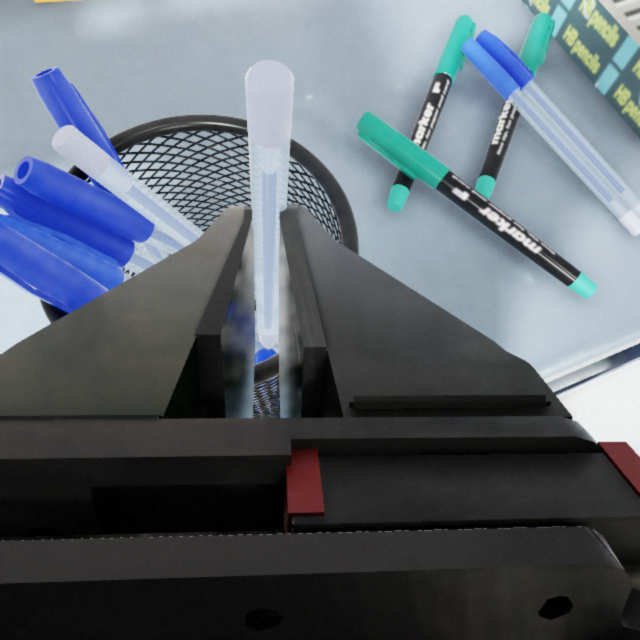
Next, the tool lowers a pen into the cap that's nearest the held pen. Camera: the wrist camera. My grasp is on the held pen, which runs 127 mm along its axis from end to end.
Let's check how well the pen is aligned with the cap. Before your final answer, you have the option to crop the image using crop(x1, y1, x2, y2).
crop(210, 310, 310, 410)
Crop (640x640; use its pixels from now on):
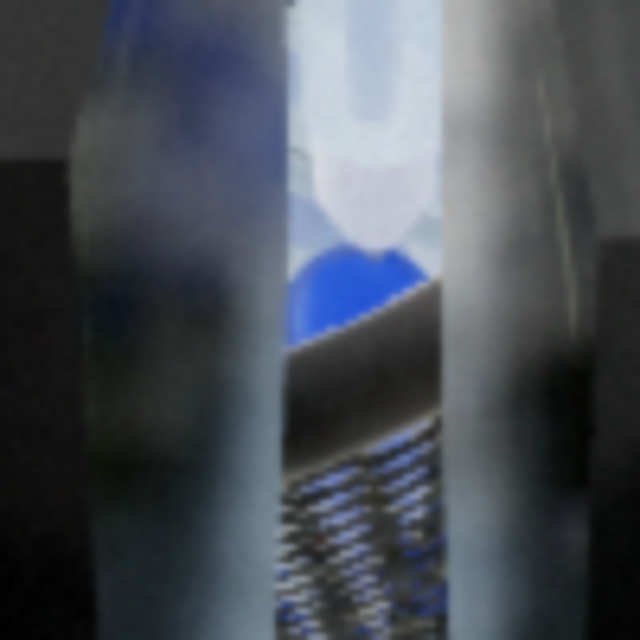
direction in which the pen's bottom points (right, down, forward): [-0.09, 0.38, 0.92]
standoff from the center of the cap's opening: 1.9 mm
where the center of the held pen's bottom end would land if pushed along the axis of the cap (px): (374, 271)

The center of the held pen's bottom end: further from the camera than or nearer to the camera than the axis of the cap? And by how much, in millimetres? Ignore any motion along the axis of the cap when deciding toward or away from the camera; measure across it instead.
2.9 mm further
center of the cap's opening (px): (360, 318)
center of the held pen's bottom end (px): (374, 260)

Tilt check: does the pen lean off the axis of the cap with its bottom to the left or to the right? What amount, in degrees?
0 deg
